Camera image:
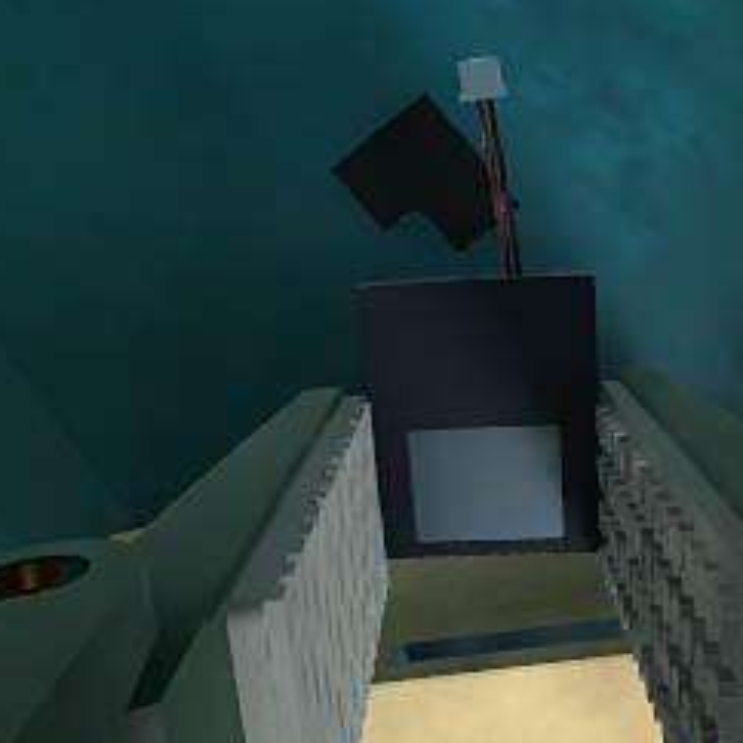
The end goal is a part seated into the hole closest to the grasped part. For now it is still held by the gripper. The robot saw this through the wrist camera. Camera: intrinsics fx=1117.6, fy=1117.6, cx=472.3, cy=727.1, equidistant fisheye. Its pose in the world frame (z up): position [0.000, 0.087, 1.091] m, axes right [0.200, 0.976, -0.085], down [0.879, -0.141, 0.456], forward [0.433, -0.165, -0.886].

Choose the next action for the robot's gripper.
Swing the part's tail end 6° left and 4° to the far side, pivoting on its leading end. Shift the part 0.003 m to the far side. Then slide it straight in.

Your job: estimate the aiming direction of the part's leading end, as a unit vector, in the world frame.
[0.99, -0.14, -0.05]

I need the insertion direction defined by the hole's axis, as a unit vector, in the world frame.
[1.00, -0.04, 0.00]

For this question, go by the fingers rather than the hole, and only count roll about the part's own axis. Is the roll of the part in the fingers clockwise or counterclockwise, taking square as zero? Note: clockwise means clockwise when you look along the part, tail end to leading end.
Clockwise

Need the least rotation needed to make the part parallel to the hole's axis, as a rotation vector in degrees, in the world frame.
[0, -3, 6]

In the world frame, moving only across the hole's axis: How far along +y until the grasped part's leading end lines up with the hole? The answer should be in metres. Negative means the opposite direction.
0.000

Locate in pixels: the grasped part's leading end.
(492, 548)

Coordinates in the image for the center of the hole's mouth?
(508, 640)

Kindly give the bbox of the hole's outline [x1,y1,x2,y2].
[397, 618, 619, 663]

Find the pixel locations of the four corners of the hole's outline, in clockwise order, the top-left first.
(404, 644), (617, 618), (619, 637), (397, 663)

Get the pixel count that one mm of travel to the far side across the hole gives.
3.2

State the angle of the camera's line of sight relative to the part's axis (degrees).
69°

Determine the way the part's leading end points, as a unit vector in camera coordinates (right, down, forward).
[0.06, 0.87, 0.50]

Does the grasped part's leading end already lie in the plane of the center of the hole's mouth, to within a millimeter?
No

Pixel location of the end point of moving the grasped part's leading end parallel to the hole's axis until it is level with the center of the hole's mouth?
(509, 649)
